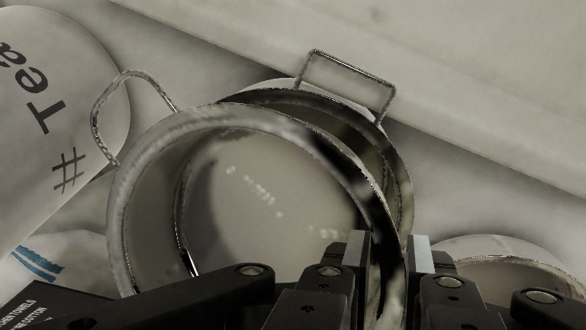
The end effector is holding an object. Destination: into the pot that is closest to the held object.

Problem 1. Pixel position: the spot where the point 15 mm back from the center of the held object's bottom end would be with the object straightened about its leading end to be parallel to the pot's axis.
x=268, y=256
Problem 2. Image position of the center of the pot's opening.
x=283, y=210
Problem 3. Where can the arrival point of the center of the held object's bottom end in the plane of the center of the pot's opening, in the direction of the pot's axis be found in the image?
x=283, y=208
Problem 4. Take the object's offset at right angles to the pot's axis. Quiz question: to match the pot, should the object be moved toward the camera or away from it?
Away from it
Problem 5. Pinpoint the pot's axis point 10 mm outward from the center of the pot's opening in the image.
x=279, y=224
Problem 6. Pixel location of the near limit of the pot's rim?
x=314, y=106
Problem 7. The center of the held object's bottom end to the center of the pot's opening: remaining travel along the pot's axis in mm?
16 mm
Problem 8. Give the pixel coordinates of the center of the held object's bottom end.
x=276, y=230
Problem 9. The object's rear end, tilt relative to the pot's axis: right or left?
Left
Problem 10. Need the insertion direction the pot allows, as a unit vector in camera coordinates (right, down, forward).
[0.14, -0.45, 0.88]
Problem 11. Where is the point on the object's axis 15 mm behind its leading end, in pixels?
x=259, y=247
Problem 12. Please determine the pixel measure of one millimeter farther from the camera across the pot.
2.1
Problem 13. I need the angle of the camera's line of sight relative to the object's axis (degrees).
32
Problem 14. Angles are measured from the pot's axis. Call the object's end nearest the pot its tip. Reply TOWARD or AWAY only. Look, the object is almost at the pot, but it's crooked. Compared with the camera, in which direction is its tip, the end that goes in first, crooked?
AWAY
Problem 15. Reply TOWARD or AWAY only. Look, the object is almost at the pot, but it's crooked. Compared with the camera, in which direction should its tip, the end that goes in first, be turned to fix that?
TOWARD
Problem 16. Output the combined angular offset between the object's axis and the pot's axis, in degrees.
17
